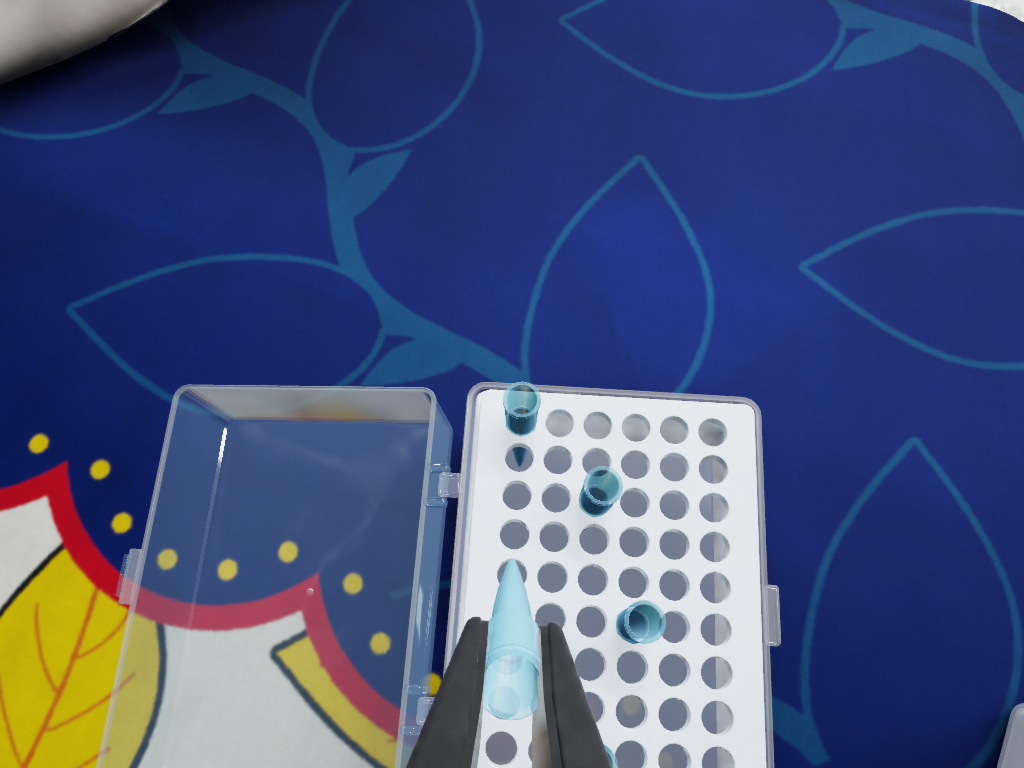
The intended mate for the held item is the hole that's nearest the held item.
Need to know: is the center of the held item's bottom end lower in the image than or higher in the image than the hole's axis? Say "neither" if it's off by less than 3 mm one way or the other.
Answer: neither
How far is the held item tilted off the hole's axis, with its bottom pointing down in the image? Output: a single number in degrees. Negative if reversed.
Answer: -19
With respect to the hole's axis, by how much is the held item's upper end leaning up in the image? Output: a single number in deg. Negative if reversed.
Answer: -19
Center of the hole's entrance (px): (511, 574)
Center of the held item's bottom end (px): (511, 561)
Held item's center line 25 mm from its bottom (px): (511, 591)
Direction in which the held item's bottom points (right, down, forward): [0.00, 0.00, 1.00]
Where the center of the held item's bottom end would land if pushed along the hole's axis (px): (512, 574)
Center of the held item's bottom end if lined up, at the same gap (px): (510, 561)
